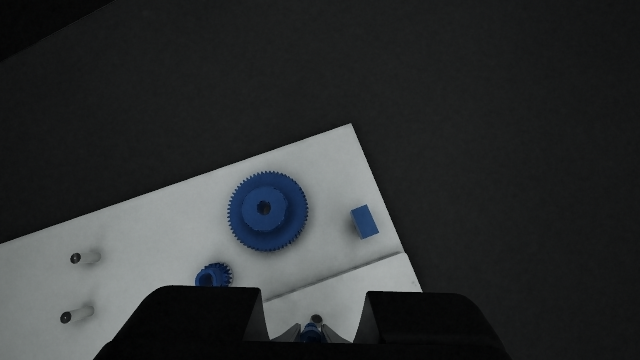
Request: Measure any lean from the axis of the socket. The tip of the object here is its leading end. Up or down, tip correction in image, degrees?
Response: Up 3°

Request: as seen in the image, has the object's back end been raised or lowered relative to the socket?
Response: it's been raised.

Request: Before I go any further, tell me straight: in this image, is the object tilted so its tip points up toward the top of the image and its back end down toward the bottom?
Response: No

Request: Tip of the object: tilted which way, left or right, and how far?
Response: 4° to the left

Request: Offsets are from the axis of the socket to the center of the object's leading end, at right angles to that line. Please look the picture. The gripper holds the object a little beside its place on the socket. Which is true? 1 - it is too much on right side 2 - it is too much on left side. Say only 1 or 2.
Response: 2

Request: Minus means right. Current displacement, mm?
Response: 2.1 mm

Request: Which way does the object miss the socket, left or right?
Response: left
